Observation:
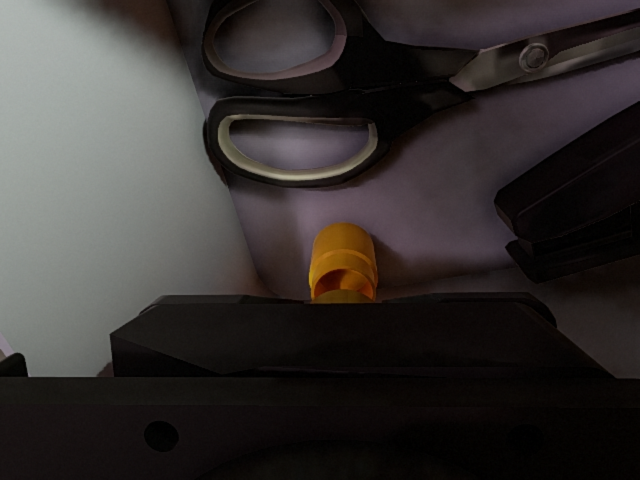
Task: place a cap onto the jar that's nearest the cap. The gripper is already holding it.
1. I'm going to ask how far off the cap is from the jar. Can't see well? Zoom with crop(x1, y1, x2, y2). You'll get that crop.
crop(270, 240, 420, 390)
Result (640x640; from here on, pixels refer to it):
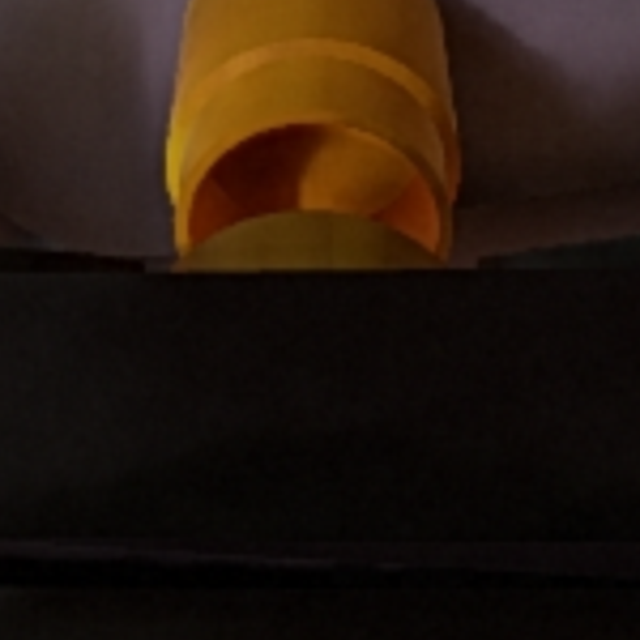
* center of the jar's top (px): (312, 230)
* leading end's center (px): (311, 376)
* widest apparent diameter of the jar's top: 278 px
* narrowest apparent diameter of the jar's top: 231 px
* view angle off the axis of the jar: 34°
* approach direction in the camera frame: [0.05, -0.45, 0.89]
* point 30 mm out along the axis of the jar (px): (313, 461)
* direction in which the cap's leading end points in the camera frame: [0.05, -0.31, 0.95]
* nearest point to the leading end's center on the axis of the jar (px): (312, 372)
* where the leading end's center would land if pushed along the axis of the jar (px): (310, 233)
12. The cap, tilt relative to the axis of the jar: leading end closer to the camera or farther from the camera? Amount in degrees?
9° farther
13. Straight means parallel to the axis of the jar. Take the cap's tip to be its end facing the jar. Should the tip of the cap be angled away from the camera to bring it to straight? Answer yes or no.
no
